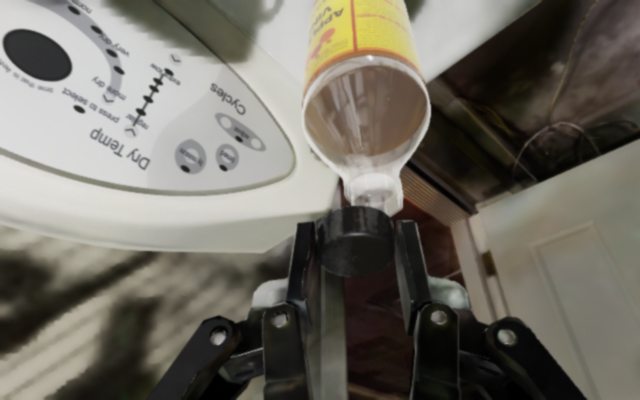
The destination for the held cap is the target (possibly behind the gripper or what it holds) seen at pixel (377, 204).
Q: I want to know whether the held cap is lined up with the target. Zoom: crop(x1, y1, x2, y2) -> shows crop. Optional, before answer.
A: crop(230, 130, 400, 300)
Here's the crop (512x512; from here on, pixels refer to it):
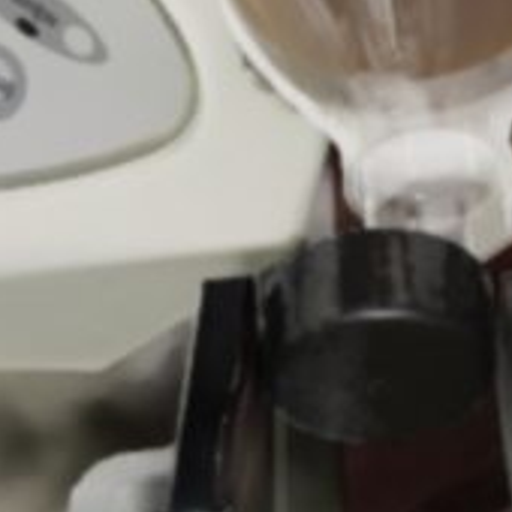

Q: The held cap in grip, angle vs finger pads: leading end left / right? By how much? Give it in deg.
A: left, 1°

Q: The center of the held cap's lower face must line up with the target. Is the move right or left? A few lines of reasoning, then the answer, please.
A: Leading end at [376, 300], target at [443, 224]
Gap along the axis ≈ 23.4 mm
Pushed straight on, it lands at [368, 168]
Its miss has a component of 69.4 px left
Scale that way ≈ 6.85 px/mm
Offset = 69.4 / 6.85 = 10.1 mm
So: right

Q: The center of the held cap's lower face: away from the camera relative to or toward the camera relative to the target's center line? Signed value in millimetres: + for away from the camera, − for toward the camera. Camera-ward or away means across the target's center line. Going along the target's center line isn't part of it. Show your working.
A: Leading end at [376, 300], target at [443, 224]
Gap along the axis ≈ 23.4 mm
Pushed straight on, it lands at [368, 168]
Its miss has a component of 62.6 px toward the camera
Scale that way ≈ 4.48 px/mm
Offset = 62.6 / 4.48 = 14.0 mm
So: -14.0

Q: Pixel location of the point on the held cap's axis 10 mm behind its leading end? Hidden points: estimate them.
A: [380, 364]

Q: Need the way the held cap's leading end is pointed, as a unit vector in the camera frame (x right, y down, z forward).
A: [0.01, -0.75, 0.66]

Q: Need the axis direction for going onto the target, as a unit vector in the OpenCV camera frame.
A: [0.00, -0.76, 0.65]

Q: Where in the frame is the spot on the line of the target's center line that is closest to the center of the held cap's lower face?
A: [457, 354]

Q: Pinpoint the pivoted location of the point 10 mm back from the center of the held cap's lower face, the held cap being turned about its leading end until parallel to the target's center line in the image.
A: [381, 364]

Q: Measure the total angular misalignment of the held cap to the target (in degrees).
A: 1°
